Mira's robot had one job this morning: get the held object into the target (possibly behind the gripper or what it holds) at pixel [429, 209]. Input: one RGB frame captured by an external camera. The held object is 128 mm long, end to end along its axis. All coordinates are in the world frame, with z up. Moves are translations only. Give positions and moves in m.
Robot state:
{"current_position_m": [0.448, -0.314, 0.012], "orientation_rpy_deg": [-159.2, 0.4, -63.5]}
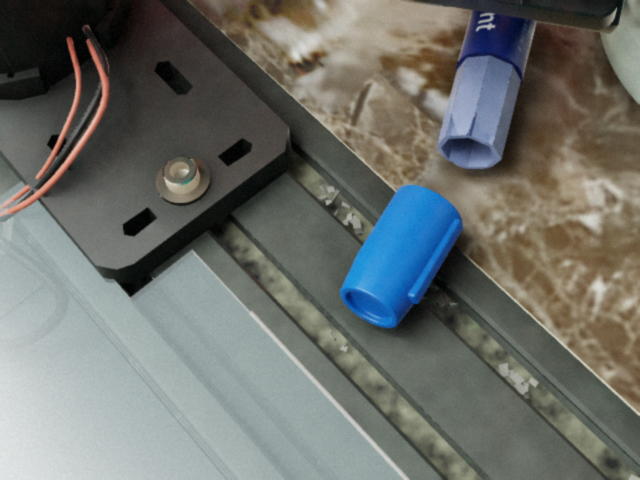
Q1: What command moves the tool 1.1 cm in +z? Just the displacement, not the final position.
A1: [0.000, 0.000, 0.011]
